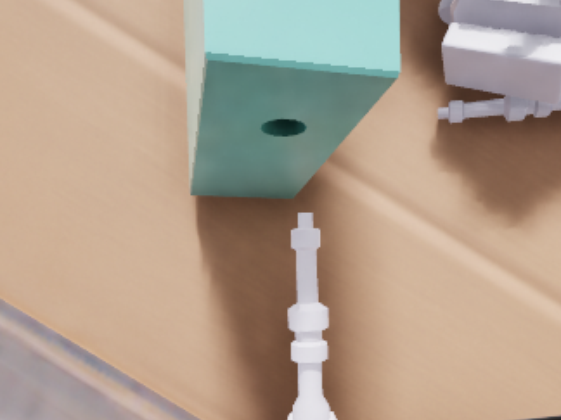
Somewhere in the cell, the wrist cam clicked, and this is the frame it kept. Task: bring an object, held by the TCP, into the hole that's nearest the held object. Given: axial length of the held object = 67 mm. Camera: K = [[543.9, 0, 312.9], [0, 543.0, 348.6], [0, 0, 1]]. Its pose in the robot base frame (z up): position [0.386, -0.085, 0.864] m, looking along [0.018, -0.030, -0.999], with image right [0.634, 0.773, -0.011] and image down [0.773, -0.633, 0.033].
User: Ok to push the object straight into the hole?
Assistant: Not yet. Tilt the object's tail end 11° toward the camera, pivoting on its leading end. Shift the object 2.8 mm left and 2.3 mm toward the camera. Then slide it straight in.
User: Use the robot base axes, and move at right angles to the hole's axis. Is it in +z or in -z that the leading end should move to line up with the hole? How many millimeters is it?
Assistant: +z, 2.4 mm
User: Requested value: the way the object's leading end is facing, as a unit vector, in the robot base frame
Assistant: [-0.78, 0.60, 0.18]
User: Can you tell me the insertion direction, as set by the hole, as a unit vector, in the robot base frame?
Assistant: [-0.79, 0.61, 0.00]
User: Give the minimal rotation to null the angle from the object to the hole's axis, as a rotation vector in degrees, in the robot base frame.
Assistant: [-6, -8, 0]
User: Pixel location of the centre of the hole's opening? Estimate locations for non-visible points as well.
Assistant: x=283, y=128
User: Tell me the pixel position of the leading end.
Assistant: x=304, y=212
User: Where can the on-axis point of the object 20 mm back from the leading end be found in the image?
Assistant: x=309, y=343
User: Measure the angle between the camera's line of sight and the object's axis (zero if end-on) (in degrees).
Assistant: 88°
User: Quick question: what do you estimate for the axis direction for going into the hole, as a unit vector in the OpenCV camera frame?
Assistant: [-0.03, -1.00, -0.03]
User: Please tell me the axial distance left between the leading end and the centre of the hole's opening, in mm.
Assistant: 11.8 mm
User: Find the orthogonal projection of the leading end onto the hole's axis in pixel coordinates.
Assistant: x=285, y=209
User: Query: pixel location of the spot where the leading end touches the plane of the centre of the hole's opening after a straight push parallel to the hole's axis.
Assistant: x=302, y=133
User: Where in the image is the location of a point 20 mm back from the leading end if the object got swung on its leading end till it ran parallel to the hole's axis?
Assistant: x=308, y=346
